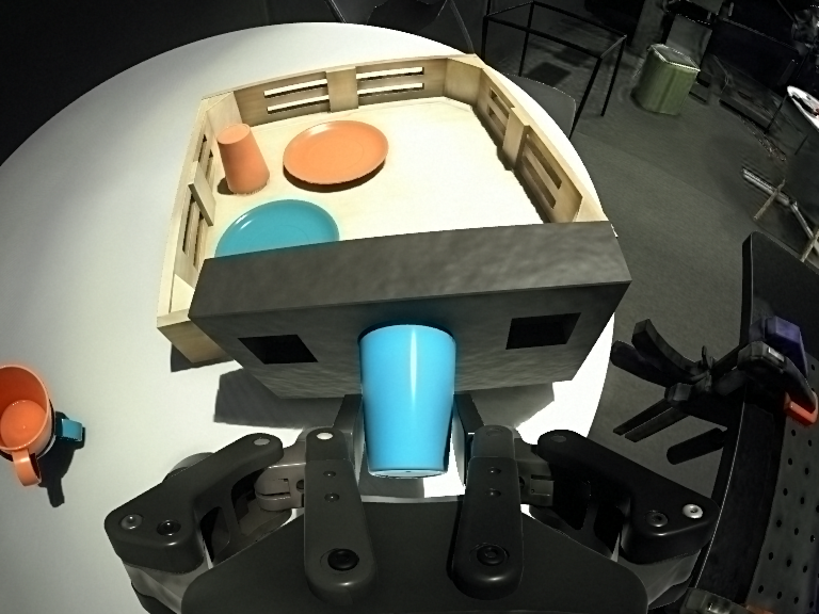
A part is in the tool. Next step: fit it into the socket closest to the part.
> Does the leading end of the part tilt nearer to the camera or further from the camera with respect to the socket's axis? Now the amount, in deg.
nearer, 1°
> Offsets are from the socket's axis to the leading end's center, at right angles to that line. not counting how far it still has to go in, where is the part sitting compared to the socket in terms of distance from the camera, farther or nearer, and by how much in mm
nearer, 2.3 mm
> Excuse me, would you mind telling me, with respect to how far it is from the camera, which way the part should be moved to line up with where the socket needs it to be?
Farther from the camera
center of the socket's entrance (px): x=405, y=343
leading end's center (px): x=407, y=346
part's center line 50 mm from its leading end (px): x=408, y=465
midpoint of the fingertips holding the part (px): x=407, y=417
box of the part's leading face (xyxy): [359, 324, 455, 364]
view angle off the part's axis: 65°
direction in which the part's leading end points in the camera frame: [-0.01, -0.86, 0.51]
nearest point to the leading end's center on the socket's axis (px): x=405, y=349
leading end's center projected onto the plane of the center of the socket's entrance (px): x=407, y=340
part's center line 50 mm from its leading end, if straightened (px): x=409, y=464
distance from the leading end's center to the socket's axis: 2.4 mm
